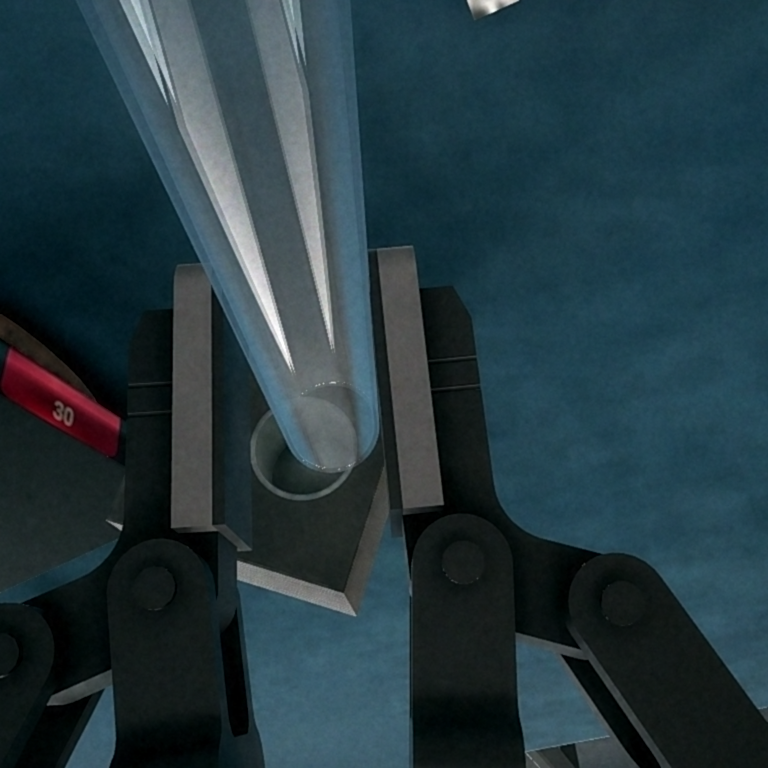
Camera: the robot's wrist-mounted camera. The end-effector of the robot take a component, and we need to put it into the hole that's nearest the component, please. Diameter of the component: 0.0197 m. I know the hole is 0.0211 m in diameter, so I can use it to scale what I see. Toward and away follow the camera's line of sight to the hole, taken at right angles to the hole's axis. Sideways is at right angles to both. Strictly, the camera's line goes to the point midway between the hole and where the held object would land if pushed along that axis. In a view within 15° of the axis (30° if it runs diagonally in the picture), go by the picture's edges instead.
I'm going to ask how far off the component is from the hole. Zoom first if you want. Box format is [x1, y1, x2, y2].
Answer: [140, 190, 500, 550]
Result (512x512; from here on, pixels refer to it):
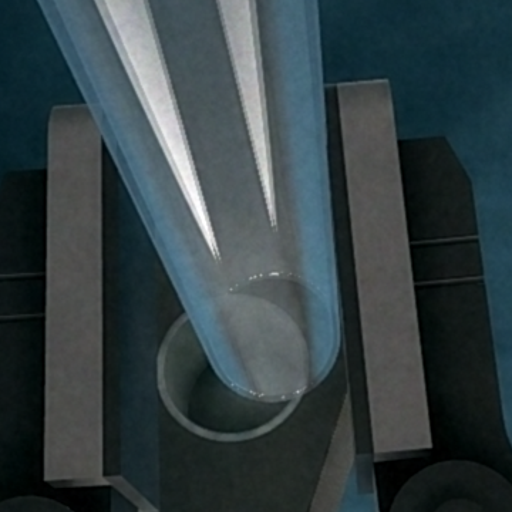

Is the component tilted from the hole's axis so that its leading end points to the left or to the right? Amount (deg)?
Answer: 0°

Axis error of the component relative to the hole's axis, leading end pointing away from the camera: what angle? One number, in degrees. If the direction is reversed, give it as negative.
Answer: 4
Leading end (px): x=273, y=336
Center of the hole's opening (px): x=232, y=366
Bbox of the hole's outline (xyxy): [164, 301, 301, 433]
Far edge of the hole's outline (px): x=211, y=305
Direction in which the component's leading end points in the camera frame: [0.01, 0.30, 0.95]

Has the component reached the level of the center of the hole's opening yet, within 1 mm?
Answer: No
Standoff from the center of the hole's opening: 8.8 mm
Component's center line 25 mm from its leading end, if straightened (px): x=255, y=275
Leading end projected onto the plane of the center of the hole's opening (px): x=278, y=354
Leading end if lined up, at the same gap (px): x=225, y=348
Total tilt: 4°
